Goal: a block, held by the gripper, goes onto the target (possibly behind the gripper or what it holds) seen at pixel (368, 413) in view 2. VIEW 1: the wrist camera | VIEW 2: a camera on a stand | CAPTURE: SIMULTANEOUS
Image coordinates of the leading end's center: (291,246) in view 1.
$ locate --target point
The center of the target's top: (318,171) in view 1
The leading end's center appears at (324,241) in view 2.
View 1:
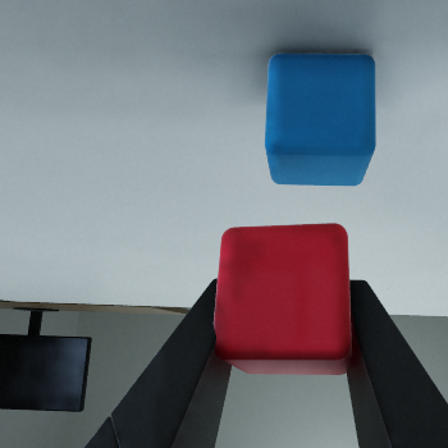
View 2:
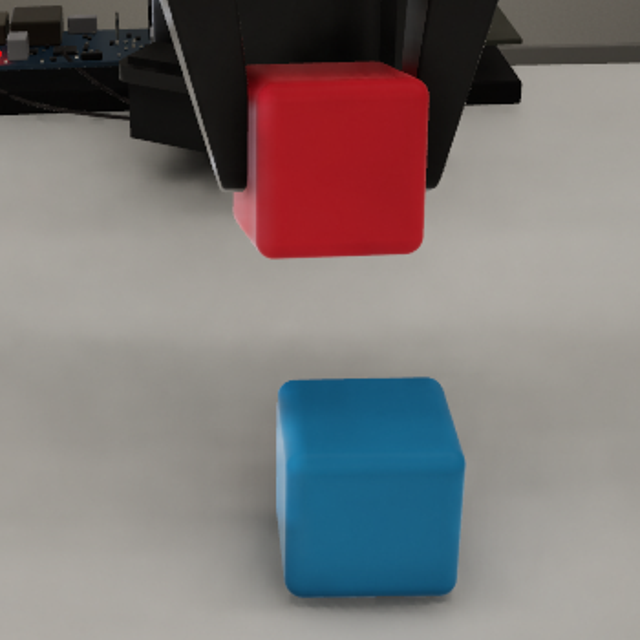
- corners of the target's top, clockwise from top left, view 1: (265,151), (374,153), (360,188), (272,186)
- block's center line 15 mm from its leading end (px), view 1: (289,313)
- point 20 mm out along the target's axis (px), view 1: (316,247)
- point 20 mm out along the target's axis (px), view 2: (372,296)
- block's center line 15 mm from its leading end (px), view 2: (326,144)
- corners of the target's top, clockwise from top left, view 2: (280,375), (439,372), (465,455), (290,458)
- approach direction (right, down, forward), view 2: [0.04, 0.89, 0.46]
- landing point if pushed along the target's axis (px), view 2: (321,370)
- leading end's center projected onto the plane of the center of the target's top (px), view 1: (294,149)
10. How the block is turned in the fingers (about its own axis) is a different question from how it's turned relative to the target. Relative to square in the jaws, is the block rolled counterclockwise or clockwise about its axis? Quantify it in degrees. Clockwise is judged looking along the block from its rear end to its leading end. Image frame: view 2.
counterclockwise, 6.9°
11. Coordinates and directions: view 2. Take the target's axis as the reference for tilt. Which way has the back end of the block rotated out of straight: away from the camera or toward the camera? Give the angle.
Away from the camera, 11.6°
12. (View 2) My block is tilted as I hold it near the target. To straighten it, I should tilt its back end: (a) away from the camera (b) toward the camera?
b
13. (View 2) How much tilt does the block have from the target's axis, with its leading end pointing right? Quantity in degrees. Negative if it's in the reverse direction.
0.4
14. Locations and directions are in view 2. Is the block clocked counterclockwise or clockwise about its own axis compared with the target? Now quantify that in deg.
counterclockwise, 6.7°
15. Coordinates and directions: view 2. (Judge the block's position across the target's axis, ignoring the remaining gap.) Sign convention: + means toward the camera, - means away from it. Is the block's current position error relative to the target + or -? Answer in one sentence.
The error is -.
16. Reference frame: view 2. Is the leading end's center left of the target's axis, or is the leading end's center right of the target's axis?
left
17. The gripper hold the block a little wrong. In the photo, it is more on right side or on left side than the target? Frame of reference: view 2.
Left side
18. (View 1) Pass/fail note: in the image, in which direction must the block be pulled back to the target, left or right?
Right
